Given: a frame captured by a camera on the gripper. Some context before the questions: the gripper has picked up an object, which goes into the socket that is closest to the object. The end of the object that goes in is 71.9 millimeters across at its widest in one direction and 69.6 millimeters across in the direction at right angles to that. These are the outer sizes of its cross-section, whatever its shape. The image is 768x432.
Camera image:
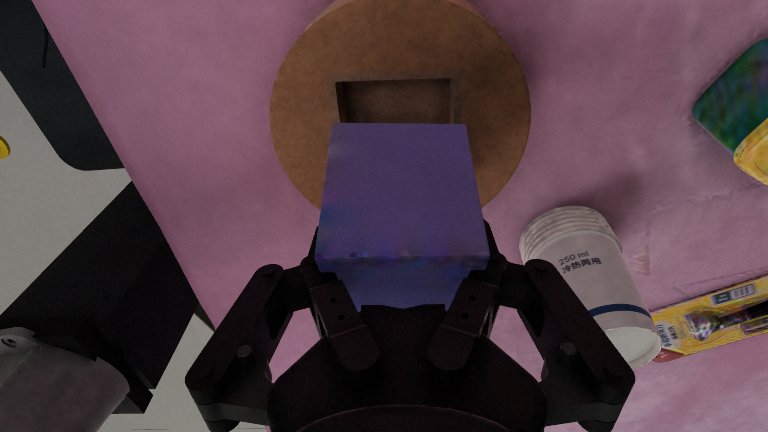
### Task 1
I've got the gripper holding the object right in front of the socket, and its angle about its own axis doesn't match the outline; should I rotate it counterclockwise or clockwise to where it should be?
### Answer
Rotate it 2.9° counterclockwise.
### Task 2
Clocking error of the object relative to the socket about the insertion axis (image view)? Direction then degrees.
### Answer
CW 2.9 deg
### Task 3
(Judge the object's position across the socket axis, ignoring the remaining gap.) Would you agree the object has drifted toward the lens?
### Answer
No
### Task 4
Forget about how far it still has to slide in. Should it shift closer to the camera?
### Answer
Yes
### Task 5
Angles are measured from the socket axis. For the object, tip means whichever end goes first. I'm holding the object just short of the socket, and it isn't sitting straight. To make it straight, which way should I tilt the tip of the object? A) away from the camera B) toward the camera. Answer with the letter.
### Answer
A
